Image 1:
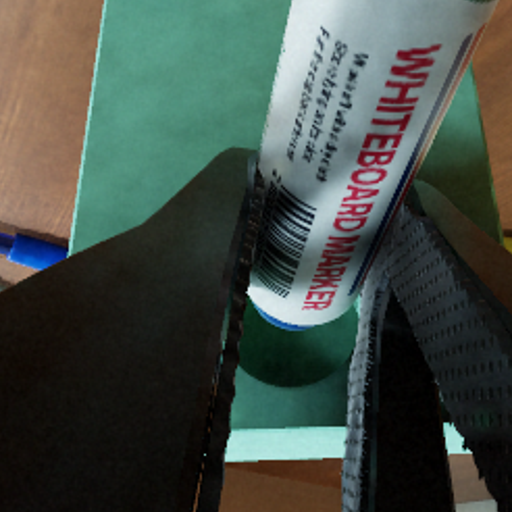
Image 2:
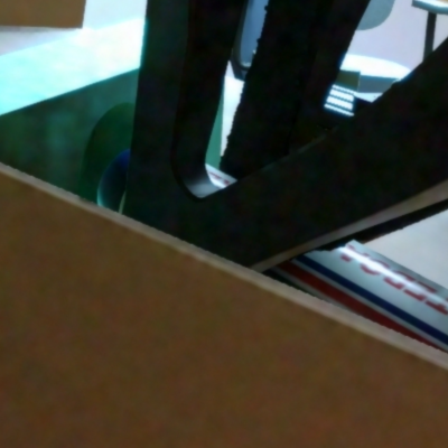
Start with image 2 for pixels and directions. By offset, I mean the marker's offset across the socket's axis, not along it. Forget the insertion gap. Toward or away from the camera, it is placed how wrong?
Too far away from the camera
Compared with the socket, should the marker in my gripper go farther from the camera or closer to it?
It should go closer to the camera.
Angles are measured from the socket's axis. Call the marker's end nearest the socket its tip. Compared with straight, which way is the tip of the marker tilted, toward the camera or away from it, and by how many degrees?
Away from the camera, 9°
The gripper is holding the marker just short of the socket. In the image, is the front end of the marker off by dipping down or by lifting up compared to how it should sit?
up
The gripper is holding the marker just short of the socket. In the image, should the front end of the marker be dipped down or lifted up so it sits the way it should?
down
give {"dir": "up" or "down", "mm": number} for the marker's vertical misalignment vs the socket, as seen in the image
{"dir": "down", "mm": 2}
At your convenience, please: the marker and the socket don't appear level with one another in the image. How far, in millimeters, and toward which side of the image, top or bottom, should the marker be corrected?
Toward the top, 2 mm
